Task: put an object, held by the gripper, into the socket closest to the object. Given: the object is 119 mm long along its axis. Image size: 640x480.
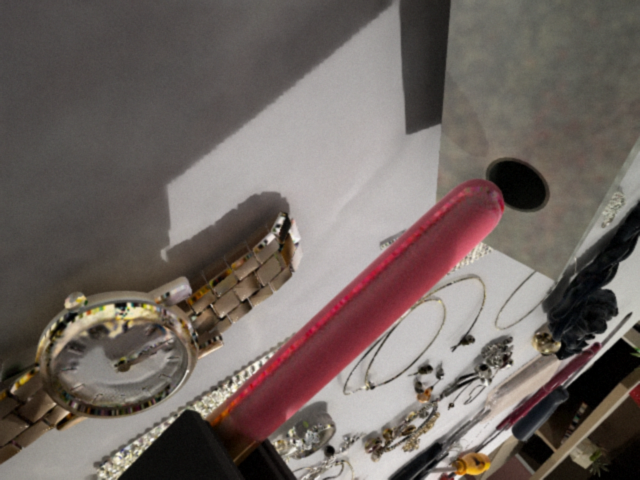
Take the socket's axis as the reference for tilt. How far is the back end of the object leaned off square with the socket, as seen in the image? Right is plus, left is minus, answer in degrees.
-10°
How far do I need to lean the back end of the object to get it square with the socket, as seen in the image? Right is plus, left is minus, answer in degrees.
10°
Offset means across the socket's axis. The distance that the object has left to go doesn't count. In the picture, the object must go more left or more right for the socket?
More right
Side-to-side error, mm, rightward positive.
-3.1 mm
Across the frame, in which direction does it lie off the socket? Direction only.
left
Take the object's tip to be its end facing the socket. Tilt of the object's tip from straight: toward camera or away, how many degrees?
Toward, 15°
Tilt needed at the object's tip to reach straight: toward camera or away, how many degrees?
Away, 15°
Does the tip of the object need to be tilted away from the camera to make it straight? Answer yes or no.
yes
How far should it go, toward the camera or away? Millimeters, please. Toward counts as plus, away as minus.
-0.8 mm
